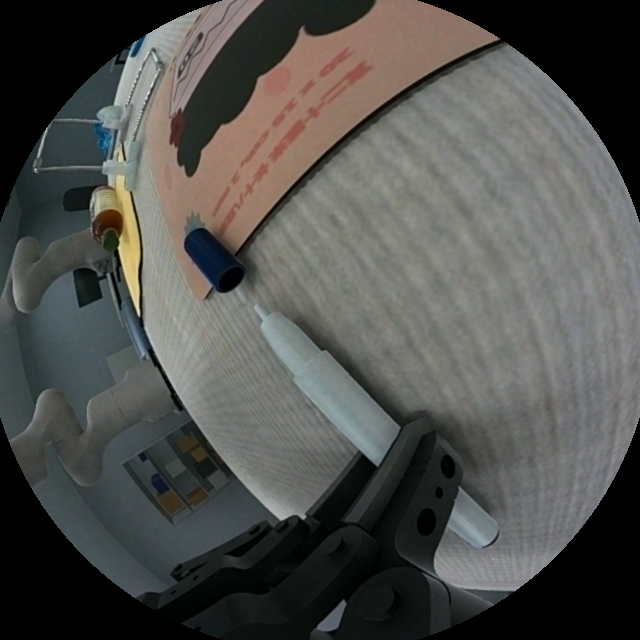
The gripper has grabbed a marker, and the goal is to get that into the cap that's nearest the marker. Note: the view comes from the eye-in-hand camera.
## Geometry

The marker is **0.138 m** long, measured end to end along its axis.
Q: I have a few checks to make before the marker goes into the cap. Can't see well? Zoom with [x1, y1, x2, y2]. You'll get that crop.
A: [190, 230, 360, 400]
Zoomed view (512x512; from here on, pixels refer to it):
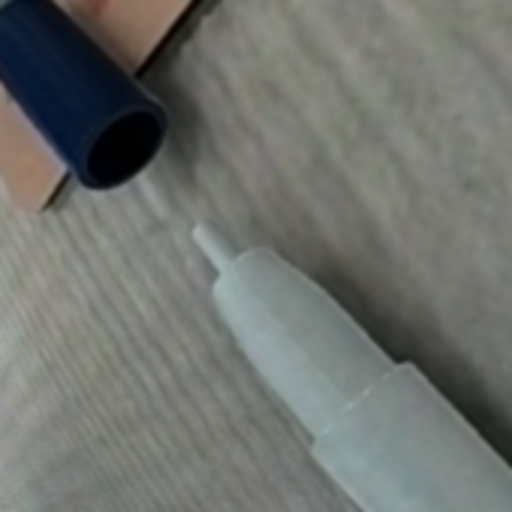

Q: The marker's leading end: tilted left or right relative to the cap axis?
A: right

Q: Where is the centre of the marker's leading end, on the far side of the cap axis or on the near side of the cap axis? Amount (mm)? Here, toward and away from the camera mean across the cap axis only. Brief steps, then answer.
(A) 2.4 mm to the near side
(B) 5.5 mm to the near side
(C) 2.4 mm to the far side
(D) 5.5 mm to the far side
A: Leading end at (202, 227), cap at (124, 147)
Gap along the axis ≈ 19.4 mm
Pushed straight in, it lands at (108, 127)
Its miss has a component of 25.3 px to the near side
Scale that way ≈ 4.57 px/mm
Offset = 25.3 / 4.57 = 5.5 mm
So: B
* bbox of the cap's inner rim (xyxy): [86, 111, 159, 182]
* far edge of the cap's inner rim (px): (140, 165)
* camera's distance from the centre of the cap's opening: 9.3 cm
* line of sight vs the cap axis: 54°
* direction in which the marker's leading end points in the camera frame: [-0.67, -0.71, 0.21]
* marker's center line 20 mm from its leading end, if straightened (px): (325, 353)
